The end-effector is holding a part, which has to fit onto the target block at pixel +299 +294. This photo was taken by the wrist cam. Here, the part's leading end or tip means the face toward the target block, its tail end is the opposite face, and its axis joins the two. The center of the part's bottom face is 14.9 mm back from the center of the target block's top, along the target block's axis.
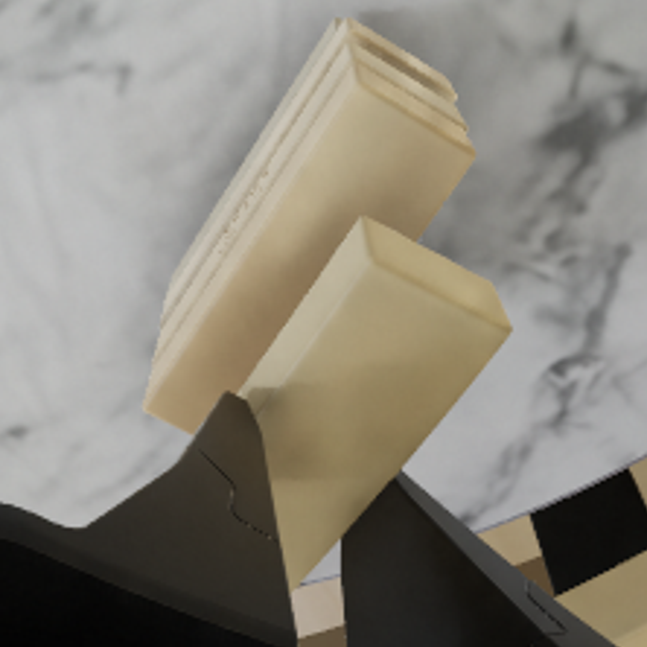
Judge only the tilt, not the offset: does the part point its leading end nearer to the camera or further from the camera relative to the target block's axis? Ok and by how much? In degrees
nearer, 2°
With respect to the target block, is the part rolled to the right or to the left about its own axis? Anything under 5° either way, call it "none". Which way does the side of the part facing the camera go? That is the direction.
none
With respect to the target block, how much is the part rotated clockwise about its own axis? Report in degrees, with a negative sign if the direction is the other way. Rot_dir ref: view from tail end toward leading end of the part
-1
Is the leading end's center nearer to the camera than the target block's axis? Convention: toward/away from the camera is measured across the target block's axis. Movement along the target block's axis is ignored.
no
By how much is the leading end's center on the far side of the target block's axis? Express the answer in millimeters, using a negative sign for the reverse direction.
+16.8
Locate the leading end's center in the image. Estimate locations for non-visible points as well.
(299, 425)
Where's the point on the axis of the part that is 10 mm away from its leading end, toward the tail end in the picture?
(301, 464)
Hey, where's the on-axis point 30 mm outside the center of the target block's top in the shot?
(299, 391)
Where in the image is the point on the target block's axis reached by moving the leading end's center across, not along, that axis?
(299, 338)
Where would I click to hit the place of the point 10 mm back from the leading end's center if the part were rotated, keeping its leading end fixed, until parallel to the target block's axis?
(299, 462)
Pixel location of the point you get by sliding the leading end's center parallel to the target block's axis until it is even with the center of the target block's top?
(299, 377)
